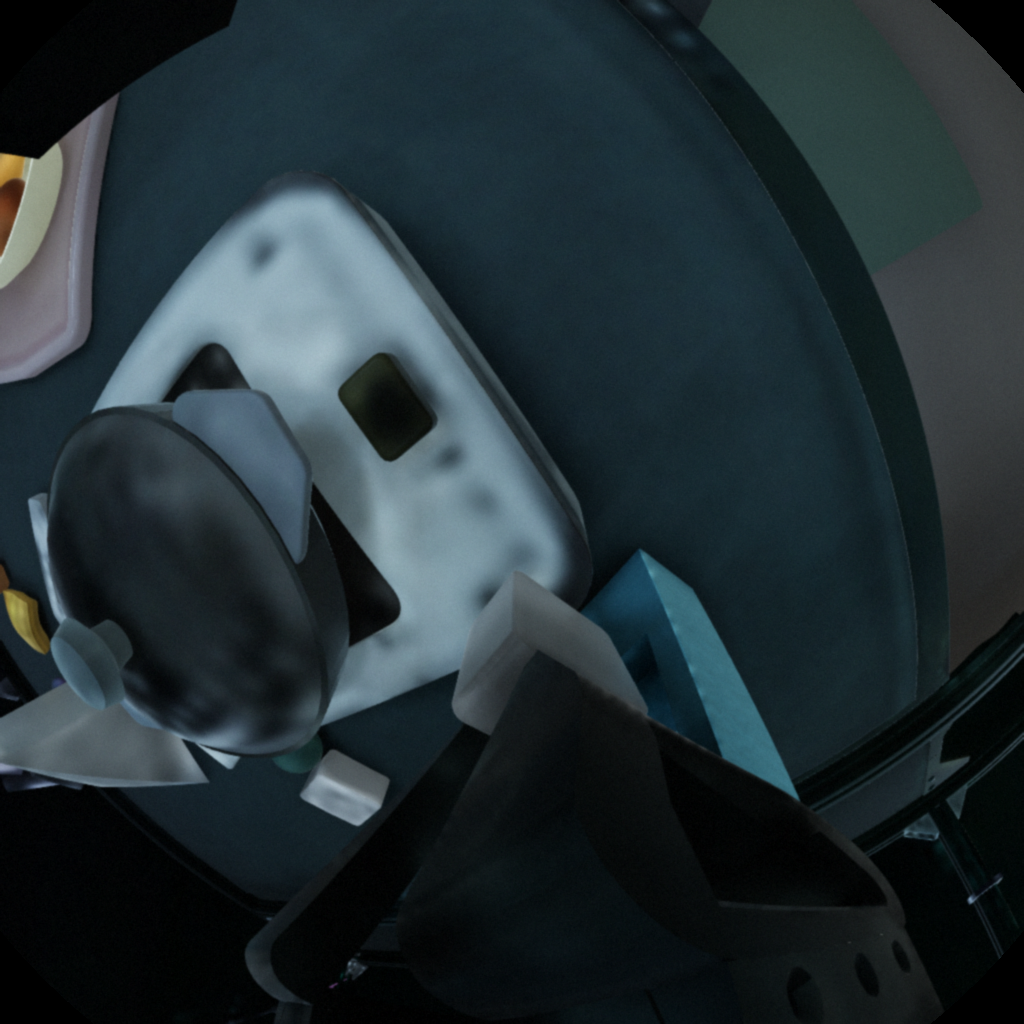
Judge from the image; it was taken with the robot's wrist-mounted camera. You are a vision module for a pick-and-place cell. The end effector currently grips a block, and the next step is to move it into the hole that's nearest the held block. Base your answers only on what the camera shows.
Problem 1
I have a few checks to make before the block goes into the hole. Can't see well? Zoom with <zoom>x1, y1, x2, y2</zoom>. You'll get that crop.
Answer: <zoom>390, 590, 730, 930</zoom>
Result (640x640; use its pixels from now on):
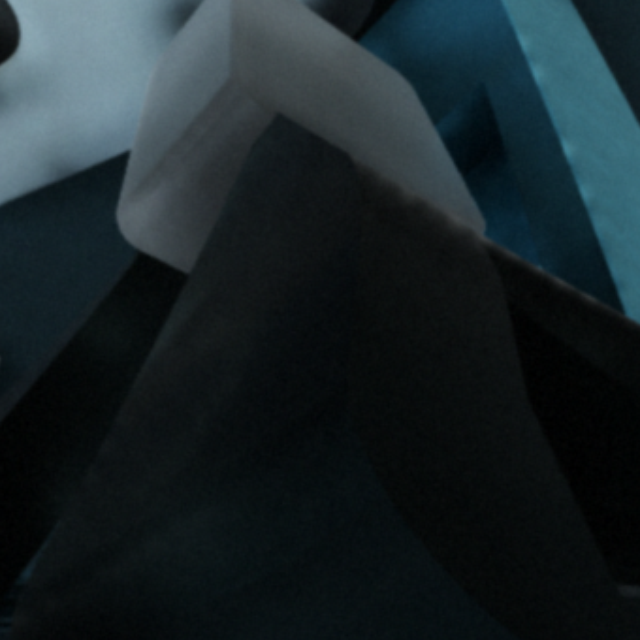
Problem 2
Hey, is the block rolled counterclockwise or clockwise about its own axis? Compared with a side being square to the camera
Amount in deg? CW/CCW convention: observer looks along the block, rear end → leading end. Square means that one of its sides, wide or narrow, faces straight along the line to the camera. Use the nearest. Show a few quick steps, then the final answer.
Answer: Across its leading end, its midline runs from [342, 256] to [447, 146]
Square to the camera, that would run from [352, 271] to [435, 135]
So it's rolled about 23° clockwise
Answer: 23° clockwise
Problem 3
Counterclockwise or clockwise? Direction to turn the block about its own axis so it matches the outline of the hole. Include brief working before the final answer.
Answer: Across its leading end, its midline runs from [342, 256] to [447, 146]
Matched to the hole, that would run from [341, 247] to [450, 155]
So it's rolled about 10° counterclockwise
Answer: clockwise
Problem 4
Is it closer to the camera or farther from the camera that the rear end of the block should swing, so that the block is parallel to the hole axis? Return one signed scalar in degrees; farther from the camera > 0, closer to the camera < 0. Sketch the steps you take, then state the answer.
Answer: Leading end at [394, 203]
30 mm back along its center line: [216, 98]
If it were straight, that would be at [214, 96]
The difference has a component of 2.5 px closer to the camera
At about 2.31 px/mm, that's 2.5 / 2.31 = 1.1 mm
Its rear end leans asin(1.1 / 30) = 2° that way, so its leading end points farther from the camera
Answer: 2
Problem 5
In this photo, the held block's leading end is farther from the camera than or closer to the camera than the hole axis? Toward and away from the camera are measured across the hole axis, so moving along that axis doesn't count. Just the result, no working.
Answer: closer
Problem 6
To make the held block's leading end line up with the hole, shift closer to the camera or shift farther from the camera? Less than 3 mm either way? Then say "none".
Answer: none
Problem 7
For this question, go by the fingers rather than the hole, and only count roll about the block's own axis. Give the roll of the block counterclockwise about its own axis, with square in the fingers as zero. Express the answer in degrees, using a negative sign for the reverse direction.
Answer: 9
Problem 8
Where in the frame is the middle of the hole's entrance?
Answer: [451, 221]
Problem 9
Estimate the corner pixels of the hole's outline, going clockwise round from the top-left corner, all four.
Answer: [383, 173], [483, 79], [547, 287], [407, 387]
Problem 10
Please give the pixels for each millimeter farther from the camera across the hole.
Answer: 3.8
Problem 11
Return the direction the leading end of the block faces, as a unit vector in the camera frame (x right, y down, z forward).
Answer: [0.80, 0.58, 0.18]
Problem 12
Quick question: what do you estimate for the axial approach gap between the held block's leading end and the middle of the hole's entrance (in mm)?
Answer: 11.0
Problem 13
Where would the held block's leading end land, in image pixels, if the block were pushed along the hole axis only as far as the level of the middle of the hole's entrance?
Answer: [451, 235]
